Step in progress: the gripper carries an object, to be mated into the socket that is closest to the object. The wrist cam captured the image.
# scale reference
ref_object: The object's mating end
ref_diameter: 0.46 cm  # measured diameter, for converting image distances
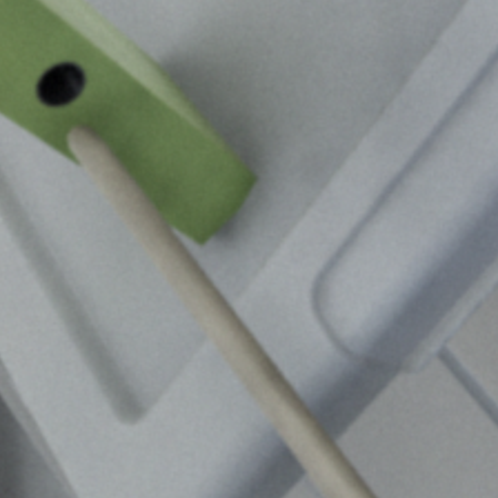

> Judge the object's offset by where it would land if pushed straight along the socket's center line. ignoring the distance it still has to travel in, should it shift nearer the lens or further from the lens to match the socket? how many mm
nearer the lens, 7.5 mm
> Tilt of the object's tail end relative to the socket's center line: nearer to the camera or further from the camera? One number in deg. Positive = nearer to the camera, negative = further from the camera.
2
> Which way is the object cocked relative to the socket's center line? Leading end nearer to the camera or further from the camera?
Further
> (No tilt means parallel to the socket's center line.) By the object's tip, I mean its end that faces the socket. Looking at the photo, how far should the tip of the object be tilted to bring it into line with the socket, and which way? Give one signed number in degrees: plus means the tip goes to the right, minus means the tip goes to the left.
-2°
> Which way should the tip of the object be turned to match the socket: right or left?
Left
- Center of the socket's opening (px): [61, 84]
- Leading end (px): [78, 134]
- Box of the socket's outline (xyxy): [39, 64, 82, 104]
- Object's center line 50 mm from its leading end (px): [266, 384]
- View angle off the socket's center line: 46 degrees
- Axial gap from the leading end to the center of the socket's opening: 1.5 mm
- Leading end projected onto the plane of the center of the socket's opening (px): [73, 127]
